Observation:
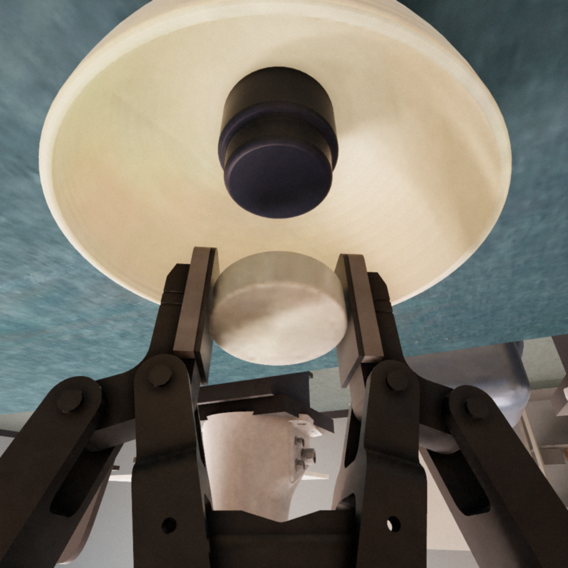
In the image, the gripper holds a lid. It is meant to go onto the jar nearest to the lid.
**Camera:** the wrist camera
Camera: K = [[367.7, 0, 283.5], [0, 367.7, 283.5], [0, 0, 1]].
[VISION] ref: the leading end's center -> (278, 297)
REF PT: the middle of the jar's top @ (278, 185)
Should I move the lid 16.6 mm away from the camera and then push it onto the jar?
Not yet. That move goes the wrong way. Swing the lid's rear end 12 deg away from the camera, pivoting on its leading end. Move the lid 16.6 mm towards the camera. Then slide it straight on.
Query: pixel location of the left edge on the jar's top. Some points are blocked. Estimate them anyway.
(224, 185)
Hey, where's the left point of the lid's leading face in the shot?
(213, 298)
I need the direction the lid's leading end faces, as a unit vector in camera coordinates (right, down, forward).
[-0.02, -0.73, 0.68]
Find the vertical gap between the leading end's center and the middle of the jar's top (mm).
31.3 mm
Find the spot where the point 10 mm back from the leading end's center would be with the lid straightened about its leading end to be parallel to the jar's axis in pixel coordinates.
(278, 327)
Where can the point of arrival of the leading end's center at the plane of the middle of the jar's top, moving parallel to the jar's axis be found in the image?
(278, 220)
